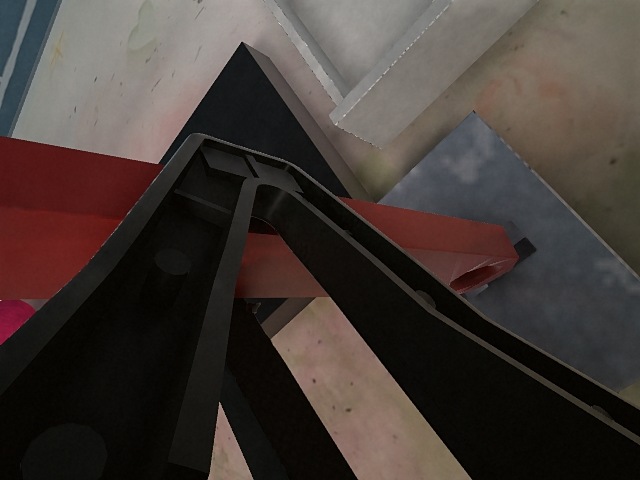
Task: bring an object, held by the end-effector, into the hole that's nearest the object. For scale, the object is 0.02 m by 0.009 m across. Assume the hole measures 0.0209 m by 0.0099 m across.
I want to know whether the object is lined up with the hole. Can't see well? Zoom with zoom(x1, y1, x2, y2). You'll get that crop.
zoom(360, 140, 560, 340)
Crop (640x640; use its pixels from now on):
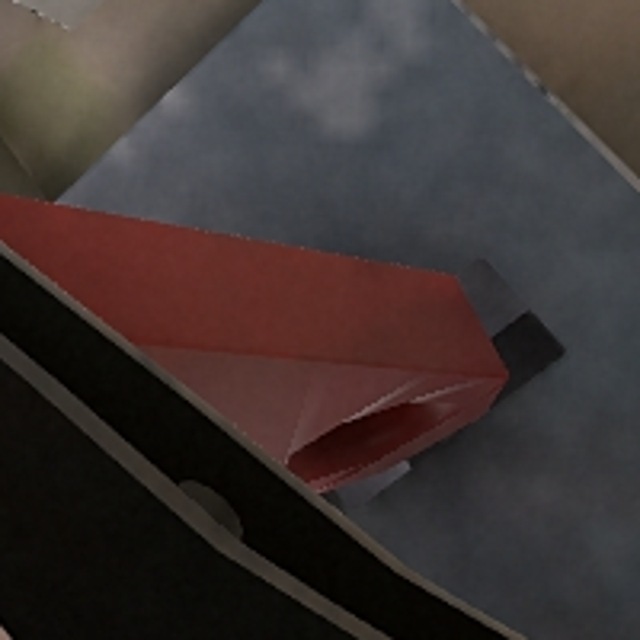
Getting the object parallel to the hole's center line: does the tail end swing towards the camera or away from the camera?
towards
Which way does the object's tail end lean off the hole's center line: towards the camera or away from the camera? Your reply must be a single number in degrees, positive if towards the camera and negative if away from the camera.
-14
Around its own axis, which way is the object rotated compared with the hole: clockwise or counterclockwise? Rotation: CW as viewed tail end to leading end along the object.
clockwise
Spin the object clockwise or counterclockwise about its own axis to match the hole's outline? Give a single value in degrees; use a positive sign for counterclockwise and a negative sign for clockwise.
10
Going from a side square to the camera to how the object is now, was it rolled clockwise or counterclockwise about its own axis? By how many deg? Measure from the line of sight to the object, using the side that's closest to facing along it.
counterclockwise, 33°
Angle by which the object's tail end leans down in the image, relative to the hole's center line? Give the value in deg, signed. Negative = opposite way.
2
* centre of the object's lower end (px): x=408, y=394
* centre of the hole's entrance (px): x=415, y=386
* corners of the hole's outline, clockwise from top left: x=279, y=416, x=481, y=255, x=568, y=351, x=351, y=512
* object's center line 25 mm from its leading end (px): x=208, y=378
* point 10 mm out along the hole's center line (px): x=375, y=379
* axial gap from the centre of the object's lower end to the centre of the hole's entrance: 2.0 mm
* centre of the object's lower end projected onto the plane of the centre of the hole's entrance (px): x=415, y=395
